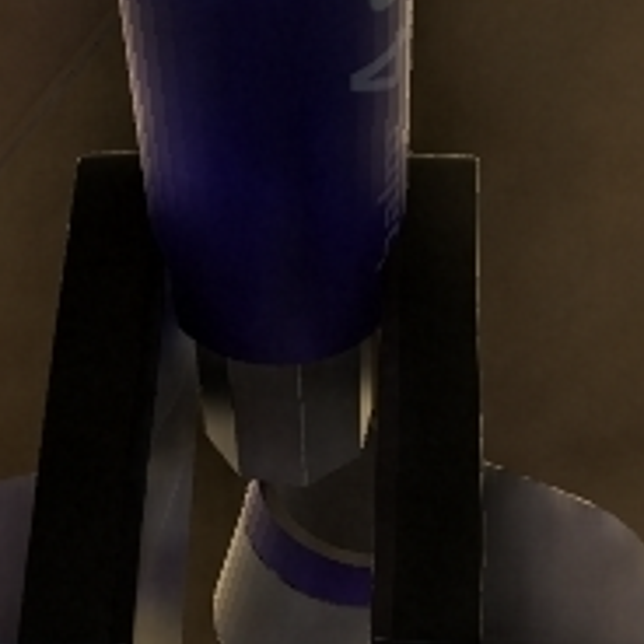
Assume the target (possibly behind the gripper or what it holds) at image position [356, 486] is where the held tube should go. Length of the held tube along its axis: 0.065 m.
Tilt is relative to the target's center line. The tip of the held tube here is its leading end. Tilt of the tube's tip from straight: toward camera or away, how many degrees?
Away, 10.9°
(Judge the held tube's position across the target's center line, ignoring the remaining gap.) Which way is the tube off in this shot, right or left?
It's off to the left.
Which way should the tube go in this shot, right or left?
It should go right.
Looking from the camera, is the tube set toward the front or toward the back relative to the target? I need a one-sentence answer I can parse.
It is set toward the front.
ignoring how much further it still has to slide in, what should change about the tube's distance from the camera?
make it farther
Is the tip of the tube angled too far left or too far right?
Too far right
